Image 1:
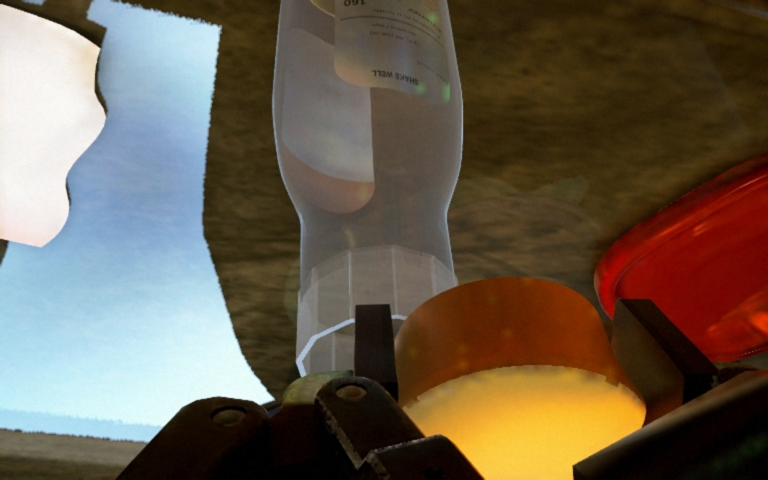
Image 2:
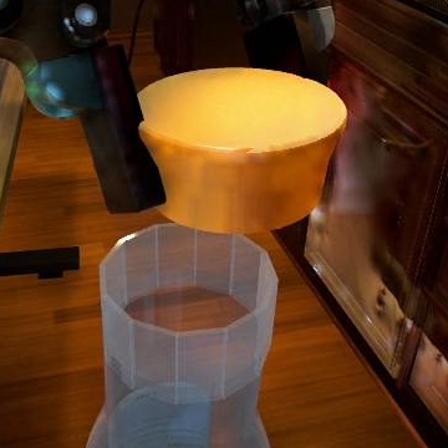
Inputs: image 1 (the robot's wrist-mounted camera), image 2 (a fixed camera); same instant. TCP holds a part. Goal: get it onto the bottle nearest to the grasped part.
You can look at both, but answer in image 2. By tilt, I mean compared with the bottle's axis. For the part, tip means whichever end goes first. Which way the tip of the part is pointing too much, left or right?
It points too much to the right.
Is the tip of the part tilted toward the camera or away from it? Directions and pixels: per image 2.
toward
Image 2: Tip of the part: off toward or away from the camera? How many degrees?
Toward, 2.0°
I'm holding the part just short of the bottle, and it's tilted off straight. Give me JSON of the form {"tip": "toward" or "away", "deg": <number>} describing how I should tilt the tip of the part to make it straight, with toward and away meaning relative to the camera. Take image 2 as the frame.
{"tip": "away", "deg": 2.0}
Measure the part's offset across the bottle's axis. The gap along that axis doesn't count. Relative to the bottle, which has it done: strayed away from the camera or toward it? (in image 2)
away
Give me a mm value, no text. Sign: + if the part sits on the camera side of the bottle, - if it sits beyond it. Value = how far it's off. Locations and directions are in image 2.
-28
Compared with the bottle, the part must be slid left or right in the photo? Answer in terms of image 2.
Left
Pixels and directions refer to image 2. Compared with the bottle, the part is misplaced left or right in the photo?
Right
